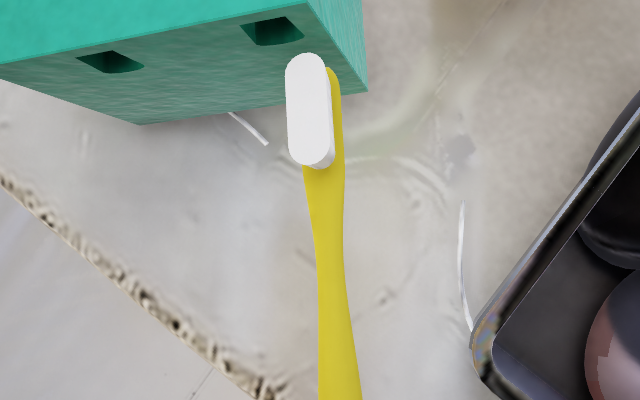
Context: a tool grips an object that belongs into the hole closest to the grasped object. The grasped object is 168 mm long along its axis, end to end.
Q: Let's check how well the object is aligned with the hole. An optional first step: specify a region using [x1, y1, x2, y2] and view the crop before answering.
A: [170, 0, 480, 310]
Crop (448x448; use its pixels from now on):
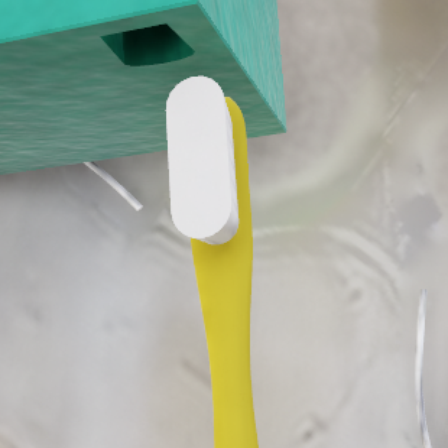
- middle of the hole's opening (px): (149, 47)
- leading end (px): (204, 89)
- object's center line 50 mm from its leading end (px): (221, 359)
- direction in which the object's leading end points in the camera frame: [-0.06, -0.98, 0.21]
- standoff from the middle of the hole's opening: 0.0086 m
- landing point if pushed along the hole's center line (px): (201, 45)
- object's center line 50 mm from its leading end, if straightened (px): (222, 361)

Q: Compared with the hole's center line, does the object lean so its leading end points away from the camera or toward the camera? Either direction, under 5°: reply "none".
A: away

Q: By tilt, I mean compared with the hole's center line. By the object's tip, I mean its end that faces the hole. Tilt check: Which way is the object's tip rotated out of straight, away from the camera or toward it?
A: The tip is rotated 7.0° away from the camera.

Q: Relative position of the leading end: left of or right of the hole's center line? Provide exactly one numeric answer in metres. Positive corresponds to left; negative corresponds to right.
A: -0.0097

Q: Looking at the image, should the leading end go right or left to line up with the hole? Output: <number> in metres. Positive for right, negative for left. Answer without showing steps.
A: -0.0097

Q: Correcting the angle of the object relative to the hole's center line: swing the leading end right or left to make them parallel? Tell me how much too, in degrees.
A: left, 0.5°
